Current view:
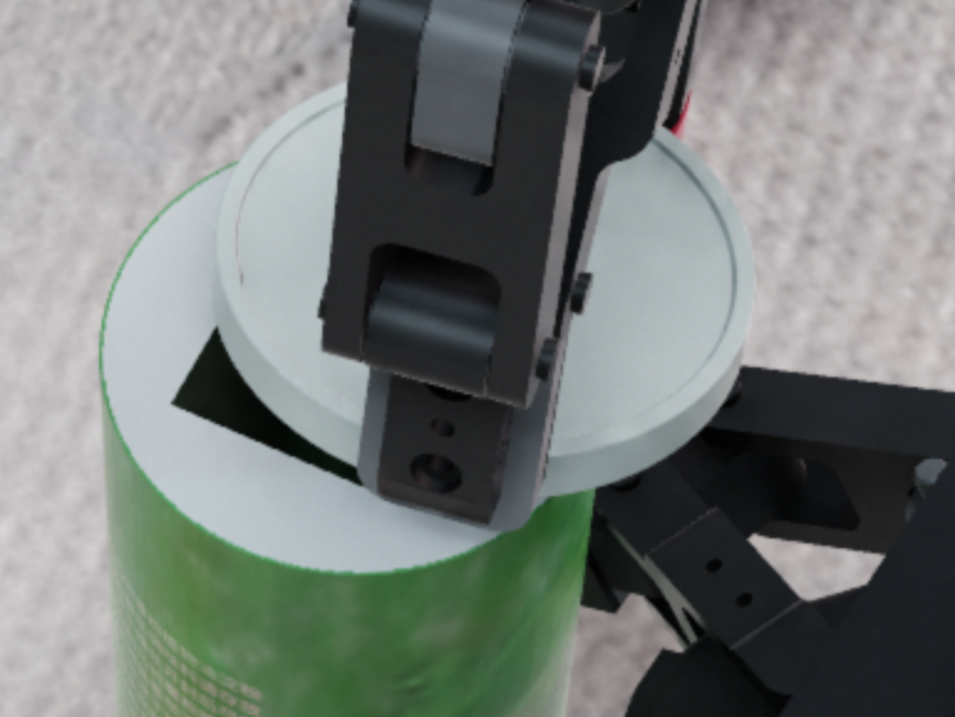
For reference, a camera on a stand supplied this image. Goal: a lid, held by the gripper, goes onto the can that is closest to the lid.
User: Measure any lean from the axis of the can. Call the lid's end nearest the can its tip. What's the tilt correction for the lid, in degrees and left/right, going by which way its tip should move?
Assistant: 2.7° right
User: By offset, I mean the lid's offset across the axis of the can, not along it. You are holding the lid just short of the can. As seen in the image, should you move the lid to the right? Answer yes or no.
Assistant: No
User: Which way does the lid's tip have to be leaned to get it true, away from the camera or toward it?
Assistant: Away
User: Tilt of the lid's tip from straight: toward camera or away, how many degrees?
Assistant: Toward, 11.3°
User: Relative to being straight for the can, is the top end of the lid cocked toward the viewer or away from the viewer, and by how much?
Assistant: Away from the viewer, 11.3°
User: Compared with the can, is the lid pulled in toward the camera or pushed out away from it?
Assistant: Pushed out
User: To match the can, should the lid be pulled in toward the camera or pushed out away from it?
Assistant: Pulled in
